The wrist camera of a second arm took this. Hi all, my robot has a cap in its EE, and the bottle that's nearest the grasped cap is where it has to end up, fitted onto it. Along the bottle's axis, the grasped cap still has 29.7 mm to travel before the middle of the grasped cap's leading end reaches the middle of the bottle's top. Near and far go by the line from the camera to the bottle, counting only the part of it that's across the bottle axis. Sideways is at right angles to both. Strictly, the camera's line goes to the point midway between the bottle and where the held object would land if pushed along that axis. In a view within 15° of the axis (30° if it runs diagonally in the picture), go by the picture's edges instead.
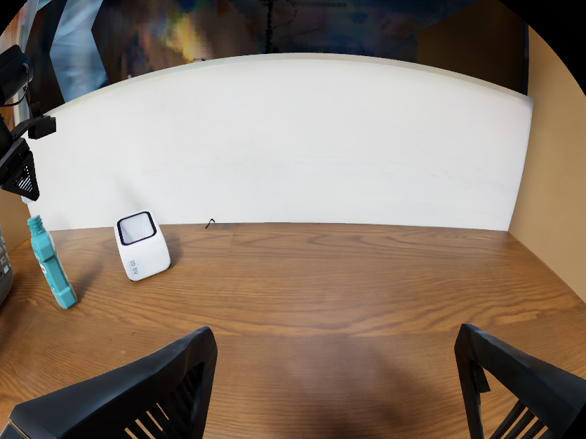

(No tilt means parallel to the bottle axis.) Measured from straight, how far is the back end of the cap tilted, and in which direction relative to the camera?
14°, toward the camera
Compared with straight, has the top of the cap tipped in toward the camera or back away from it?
It has tipped 14 degrees in toward the camera.
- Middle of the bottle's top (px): (33, 217)
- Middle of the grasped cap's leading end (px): (31, 198)
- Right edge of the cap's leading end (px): (38, 195)
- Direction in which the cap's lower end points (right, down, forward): [-0.24, 0.76, 0.60]
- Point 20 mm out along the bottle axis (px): (29, 205)
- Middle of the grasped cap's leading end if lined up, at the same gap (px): (28, 200)
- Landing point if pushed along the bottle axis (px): (36, 215)
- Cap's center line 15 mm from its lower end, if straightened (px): (29, 189)
